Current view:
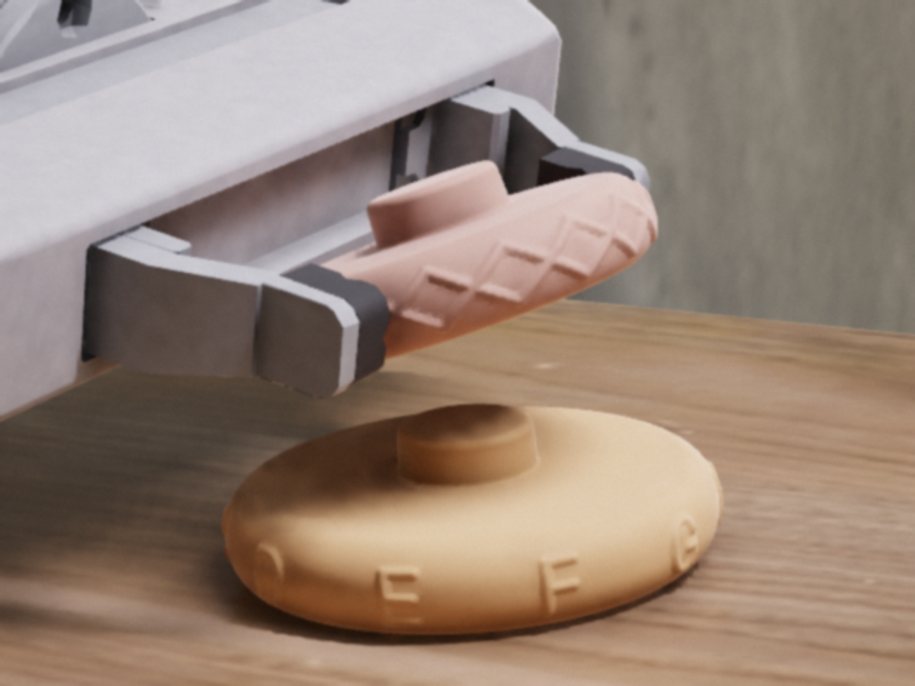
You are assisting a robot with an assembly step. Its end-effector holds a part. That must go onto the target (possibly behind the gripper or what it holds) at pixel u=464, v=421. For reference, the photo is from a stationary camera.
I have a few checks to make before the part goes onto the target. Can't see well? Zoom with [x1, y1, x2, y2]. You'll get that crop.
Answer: [210, 80, 720, 590]
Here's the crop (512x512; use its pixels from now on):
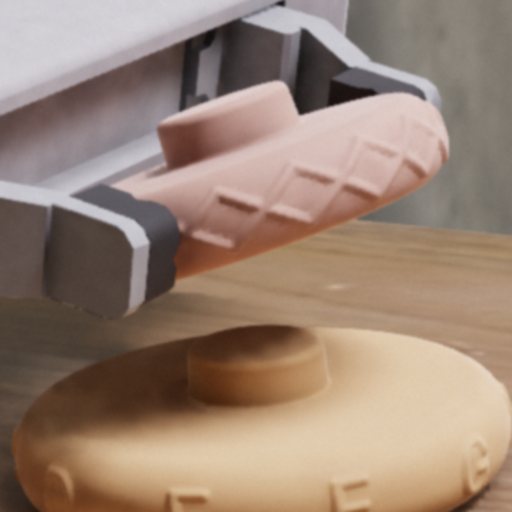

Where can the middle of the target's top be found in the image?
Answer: (255, 342)

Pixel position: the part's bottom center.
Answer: (265, 233)

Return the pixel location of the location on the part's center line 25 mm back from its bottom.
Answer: (221, 108)

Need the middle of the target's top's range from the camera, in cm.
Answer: 63.4 cm

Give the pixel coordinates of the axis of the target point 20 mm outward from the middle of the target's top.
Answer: (247, 240)

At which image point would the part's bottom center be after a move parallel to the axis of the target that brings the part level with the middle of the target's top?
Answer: (272, 332)

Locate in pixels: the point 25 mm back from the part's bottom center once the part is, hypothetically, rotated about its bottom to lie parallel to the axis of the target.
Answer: (255, 104)

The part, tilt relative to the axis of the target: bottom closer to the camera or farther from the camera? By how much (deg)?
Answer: Closer, 9°

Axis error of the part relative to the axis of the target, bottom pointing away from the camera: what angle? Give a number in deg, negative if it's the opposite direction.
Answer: -9

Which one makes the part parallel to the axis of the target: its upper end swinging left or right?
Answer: Right

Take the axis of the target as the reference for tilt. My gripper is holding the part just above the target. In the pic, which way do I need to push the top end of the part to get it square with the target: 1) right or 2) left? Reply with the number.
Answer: 1

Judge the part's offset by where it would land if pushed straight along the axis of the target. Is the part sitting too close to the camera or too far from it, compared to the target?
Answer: Too far

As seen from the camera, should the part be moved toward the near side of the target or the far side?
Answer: near
